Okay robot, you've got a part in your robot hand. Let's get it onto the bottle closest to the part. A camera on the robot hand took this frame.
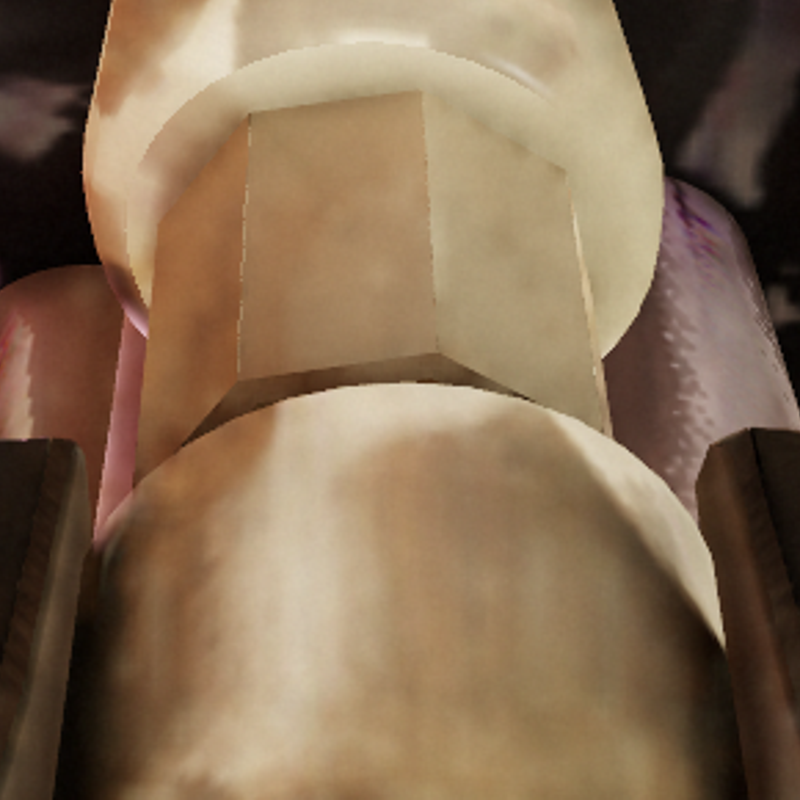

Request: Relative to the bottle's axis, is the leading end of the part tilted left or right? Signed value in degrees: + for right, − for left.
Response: 0

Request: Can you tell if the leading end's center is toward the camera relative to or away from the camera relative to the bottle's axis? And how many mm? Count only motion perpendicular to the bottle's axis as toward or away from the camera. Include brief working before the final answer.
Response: Leading end at (393, 620), bottle at (384, 541)
Gap along the axis ≈ 3.8 mm
Pushed straight on, it lands at (391, 542)
Its miss has a component of 1.3 px away from the camera
Scale that way ≈ 16.27 px/mm
Offset = 1.3 / 16.27 = 0.1 mm
So: 0.1 mm away

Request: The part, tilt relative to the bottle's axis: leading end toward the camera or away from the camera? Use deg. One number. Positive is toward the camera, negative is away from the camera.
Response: -4
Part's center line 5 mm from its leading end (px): (396, 726)
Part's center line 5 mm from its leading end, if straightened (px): (397, 732)
